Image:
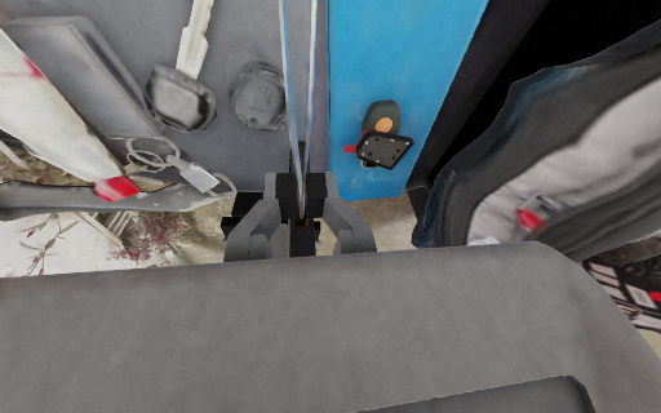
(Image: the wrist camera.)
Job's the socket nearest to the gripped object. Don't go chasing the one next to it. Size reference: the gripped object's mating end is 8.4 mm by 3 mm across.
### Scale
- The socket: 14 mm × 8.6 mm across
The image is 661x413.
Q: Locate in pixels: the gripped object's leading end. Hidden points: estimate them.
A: [302, 215]
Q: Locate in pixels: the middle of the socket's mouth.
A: [302, 216]
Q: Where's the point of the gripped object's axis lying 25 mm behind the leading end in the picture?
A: [301, 192]
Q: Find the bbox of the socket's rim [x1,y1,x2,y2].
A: [295, 207, 309, 225]
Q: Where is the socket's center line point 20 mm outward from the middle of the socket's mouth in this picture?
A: [305, 197]
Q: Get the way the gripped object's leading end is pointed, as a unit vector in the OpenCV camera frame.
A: [-0.10, 0.54, 0.84]
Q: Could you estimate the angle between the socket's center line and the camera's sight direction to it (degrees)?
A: 34
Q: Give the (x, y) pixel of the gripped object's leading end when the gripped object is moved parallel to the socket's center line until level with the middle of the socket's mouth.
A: [302, 216]
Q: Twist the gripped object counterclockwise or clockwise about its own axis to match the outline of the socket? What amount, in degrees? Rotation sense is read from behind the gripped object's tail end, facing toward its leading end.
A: Hard to tell from this view: probably between 6° counterclockwise and 35° counterclockwise. I'd look again from closer, or from another side.
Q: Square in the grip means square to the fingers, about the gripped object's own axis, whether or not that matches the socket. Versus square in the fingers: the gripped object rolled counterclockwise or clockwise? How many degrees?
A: Unclear from this view: probably between 29° clockwise and 1° clockwise. I'd look again from closer, or from another side.
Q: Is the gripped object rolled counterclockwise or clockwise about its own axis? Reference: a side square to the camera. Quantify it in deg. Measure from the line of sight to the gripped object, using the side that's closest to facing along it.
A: Unclear from this view: probably between 35° clockwise and 6° clockwise. I'd look again from closer, or from another side.
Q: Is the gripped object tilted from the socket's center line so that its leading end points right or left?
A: Right
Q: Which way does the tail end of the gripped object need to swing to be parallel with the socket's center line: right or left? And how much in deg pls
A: 5° right
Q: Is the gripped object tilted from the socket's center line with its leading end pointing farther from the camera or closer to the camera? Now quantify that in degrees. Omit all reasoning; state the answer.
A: 5° farther
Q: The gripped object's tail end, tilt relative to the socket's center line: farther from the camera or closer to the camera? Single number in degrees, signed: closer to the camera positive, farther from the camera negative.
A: 5
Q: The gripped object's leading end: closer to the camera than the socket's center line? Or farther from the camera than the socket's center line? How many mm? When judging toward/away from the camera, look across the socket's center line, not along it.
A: 0.2 mm closer
